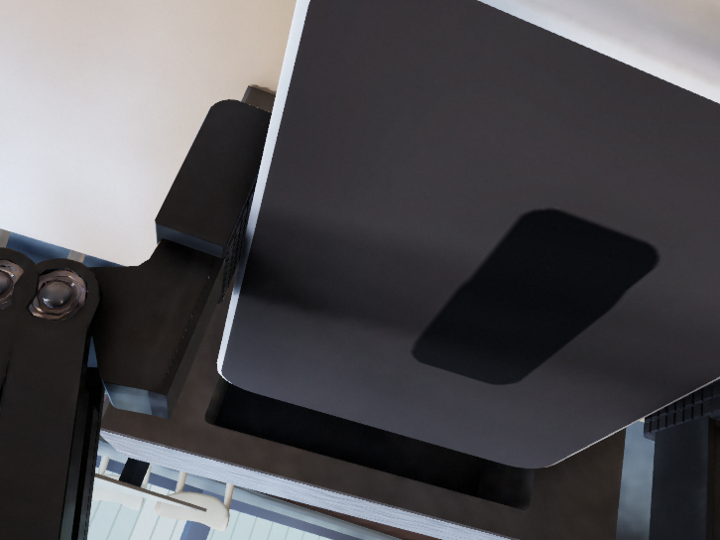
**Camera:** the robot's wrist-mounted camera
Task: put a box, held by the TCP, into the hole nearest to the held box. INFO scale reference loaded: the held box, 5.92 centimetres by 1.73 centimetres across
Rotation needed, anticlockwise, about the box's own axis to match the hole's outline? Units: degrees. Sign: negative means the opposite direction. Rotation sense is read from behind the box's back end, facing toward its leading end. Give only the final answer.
0
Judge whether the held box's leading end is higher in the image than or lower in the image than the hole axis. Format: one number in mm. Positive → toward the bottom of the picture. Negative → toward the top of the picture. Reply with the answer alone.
-4
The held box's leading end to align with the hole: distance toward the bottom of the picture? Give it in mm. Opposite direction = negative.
4
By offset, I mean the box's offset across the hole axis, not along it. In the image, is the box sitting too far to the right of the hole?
No
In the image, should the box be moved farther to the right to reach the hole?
Yes
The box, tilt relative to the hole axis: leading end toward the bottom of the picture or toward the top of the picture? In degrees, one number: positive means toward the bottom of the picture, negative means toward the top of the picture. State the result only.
8
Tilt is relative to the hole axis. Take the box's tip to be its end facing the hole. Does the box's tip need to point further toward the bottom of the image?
No
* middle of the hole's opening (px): (386, 413)
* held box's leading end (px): (393, 384)
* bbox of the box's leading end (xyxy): [227, 297, 534, 472]
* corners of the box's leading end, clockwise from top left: (260, 297), (534, 382), (525, 472), (227, 387)
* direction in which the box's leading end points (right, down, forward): [-0.35, 0.51, 0.79]
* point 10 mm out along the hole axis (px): (398, 404)
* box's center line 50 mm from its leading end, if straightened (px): (485, 298)
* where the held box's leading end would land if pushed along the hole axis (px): (383, 394)
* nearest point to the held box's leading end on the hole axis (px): (397, 405)
